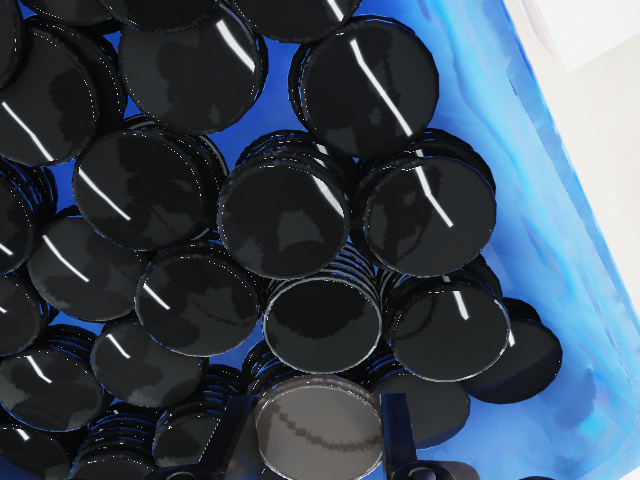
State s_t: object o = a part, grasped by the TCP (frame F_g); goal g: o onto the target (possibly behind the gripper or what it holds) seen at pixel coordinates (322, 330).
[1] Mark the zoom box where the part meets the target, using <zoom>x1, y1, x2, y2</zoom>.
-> <zoom>110, 140, 450, 480</zoom>
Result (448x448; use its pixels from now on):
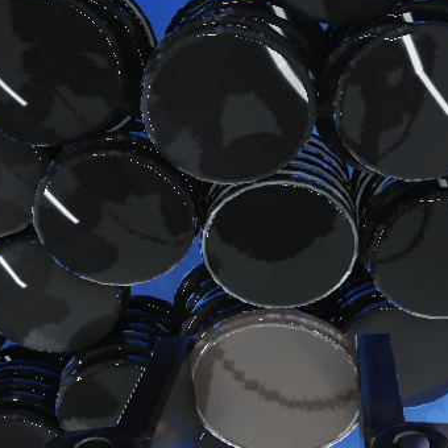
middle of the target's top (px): [280, 251]
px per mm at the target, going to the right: 4.4
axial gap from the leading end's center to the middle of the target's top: 30.3 mm
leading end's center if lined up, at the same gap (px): [282, 345]
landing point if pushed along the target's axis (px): [276, 283]
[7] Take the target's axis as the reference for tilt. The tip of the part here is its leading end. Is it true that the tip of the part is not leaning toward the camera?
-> Yes
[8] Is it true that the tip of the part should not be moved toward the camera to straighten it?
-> No
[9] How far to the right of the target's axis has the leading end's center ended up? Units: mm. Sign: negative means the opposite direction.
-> -1.1
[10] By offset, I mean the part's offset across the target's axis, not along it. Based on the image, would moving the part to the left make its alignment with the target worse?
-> Yes
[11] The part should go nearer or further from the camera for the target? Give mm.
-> Nearer, 9.3 mm.
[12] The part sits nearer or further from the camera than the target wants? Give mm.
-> Further, 9.3 mm.
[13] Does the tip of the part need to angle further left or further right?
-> Further left
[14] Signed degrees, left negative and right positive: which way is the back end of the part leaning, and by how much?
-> -4°
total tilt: 5°
